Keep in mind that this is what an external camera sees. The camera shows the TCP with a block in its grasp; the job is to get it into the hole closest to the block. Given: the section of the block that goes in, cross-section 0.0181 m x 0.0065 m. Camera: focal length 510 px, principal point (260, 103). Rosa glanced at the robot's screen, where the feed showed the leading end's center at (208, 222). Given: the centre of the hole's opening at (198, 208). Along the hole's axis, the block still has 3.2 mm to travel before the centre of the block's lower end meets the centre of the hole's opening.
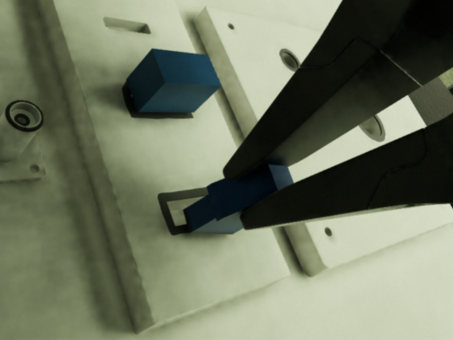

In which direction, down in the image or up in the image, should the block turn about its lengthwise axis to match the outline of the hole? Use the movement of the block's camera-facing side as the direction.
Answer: Down

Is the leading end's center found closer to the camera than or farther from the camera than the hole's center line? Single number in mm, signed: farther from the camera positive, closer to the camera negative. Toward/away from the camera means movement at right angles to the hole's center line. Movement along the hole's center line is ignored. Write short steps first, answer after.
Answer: Leading end at (208, 222), hole at (198, 208)
Gap along the axis ≈ 3.2 mm
Pushed straight in, it lands at (201, 227)
Its miss has a component of 7.8 px closer to the camera
Scale that way ≈ 2.7 px/mm
Offset = 7.8 / 2.7 = 2.9 mm
=> -2.9

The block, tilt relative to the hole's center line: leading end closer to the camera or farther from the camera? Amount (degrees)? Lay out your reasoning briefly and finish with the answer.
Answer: If it were straight, the block would be seen about 44° from end-on
It's seen about 55° from end-on
Its back end leans 55 - 44 = 11° farther from the camera, so its leading end points closer to the camera
=> 11° closer

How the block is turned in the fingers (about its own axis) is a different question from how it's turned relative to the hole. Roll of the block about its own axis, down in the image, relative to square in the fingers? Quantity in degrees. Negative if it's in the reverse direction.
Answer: -5

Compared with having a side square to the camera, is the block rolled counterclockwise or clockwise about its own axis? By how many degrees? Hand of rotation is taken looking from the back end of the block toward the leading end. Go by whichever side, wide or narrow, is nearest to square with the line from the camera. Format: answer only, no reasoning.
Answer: 20° clockwise
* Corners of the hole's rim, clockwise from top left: (165, 200), (218, 193), (228, 216), (175, 226)
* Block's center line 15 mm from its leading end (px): (250, 198)
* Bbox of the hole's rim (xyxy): [165, 193, 228, 226]
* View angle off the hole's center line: 44°
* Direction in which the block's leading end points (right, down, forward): [-0.77, 0.51, 0.39]
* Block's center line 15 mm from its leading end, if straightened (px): (242, 197)
